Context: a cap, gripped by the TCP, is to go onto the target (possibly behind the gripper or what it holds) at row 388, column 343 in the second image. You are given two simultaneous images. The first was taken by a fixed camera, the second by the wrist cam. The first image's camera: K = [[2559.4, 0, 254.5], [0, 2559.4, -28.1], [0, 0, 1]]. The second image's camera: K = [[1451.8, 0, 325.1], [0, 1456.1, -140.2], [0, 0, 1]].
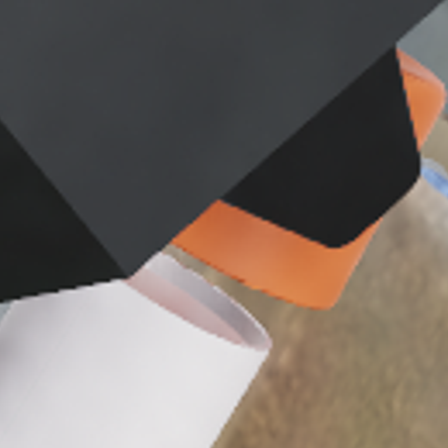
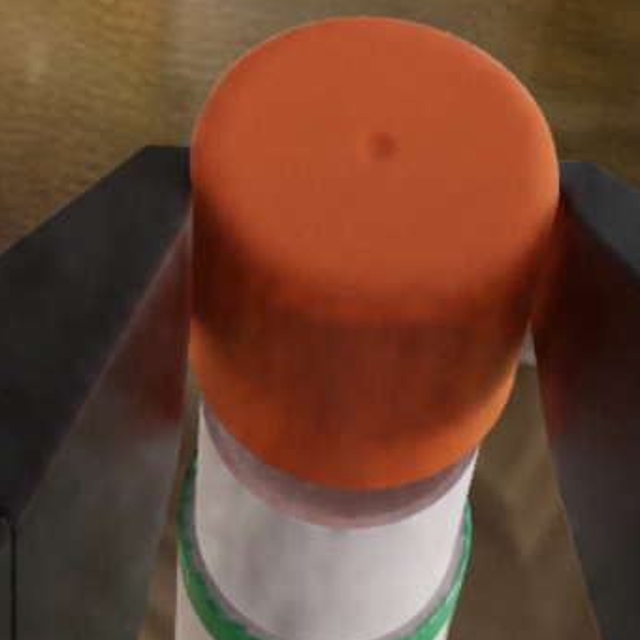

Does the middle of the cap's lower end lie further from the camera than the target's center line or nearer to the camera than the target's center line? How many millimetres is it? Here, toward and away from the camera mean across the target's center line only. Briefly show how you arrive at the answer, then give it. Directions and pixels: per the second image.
The second image: leading end at [353, 330], target at [343, 388]
The first image: leading end at [212, 238], target at [168, 282]
Let g be the gap along the axis, d the offset away from the second image's camera, and s the offset to the right in the second image
s ≈ 0.0 mm
In the second image it looks 4.4 mm out along the axis: 0.53 g + 0.85 d = 4.4
In the first image it looks 5.6 mm out along the axis: 0.98 g + 0.09 d - 0.17 s = 5.6
Solving: g = 5.6 mm, d = 1.7 mm
Final answer: 1.7 mm further
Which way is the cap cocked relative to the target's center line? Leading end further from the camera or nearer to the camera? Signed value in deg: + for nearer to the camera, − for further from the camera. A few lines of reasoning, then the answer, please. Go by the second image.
Leading end at [353, 330]
20 mm back along its center line: [373, 171]
If it were straight, that would be at [378, 163]
The difference has a component of 8.4 px nearer to the camera
At about 11.15 px/mm, that's 8.4 / 11.15 = 0.8 mm
Its top leans asin(0.8 / 20) = 2° that way, so its leading end points further from the camera
Final answer: -2
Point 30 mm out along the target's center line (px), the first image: [335, 9]
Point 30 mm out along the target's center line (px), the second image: [381, 139]
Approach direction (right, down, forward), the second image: [-0.08, 0.78, 0.62]
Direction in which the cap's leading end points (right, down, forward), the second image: [-0.06, 0.76, 0.64]
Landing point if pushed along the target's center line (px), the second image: [347, 371]
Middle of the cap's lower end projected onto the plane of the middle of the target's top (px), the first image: [182, 288]
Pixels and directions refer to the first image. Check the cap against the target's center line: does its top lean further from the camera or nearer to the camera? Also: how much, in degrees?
0°
